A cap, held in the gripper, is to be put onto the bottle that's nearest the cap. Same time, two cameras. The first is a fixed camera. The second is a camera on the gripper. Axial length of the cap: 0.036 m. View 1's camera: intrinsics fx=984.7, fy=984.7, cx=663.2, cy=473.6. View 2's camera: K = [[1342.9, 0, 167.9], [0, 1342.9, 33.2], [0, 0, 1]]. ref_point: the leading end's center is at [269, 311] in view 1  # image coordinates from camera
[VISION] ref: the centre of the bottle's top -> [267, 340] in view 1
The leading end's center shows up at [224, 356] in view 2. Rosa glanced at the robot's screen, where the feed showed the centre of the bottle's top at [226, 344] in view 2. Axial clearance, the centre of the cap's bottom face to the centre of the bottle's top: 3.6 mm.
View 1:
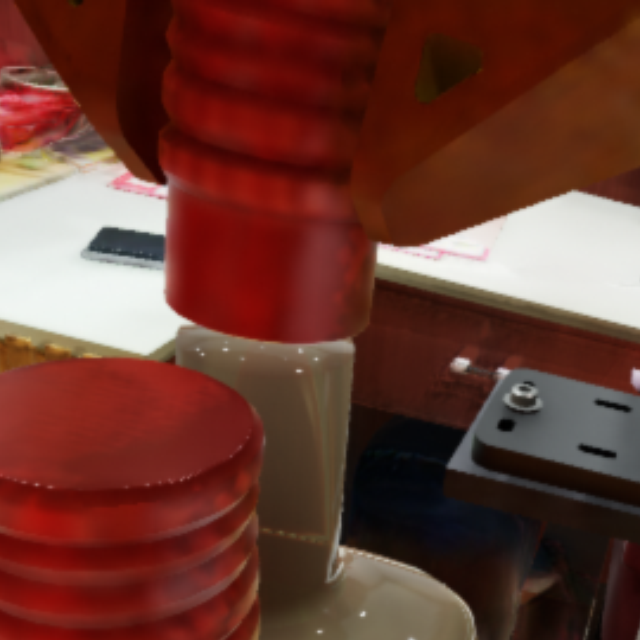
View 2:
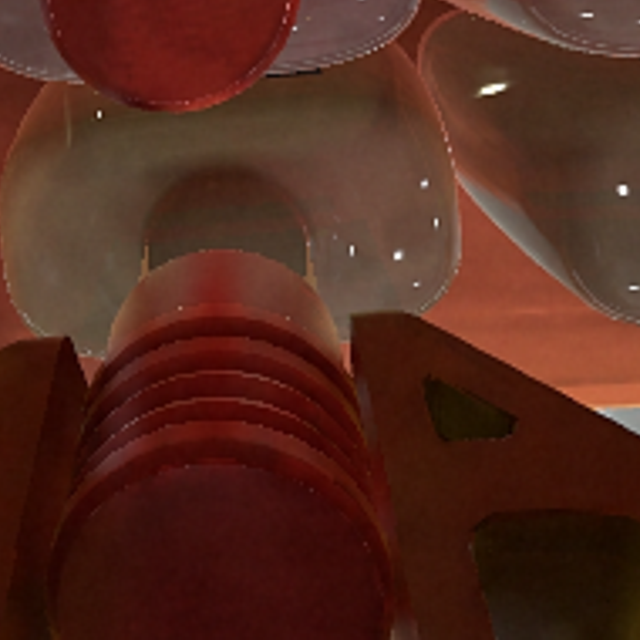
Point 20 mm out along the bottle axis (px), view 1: [273, 161]
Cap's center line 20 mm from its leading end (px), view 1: [285, 123]
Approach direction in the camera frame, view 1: [-0.23, 0.84, 0.49]
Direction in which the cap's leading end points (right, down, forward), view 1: [-0.24, 0.88, 0.41]
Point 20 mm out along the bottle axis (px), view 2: [225, 433]
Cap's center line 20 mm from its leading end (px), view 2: [221, 473]
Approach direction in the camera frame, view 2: [0.05, -0.12, 0.99]
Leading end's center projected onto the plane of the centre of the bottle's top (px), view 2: [224, 342]
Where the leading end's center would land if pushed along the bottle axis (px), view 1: [269, 341]
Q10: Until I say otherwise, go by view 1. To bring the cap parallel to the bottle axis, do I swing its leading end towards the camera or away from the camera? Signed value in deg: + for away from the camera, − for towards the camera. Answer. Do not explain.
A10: 4
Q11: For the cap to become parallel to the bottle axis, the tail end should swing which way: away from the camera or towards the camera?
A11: Towards
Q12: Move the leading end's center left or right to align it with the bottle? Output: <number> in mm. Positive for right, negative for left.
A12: -0.1
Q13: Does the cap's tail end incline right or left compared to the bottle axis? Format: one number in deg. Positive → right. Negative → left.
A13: 2
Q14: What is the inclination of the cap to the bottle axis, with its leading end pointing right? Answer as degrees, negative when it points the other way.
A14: -2
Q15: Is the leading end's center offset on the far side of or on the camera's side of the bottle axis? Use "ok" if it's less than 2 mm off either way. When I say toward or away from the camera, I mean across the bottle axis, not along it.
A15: ok
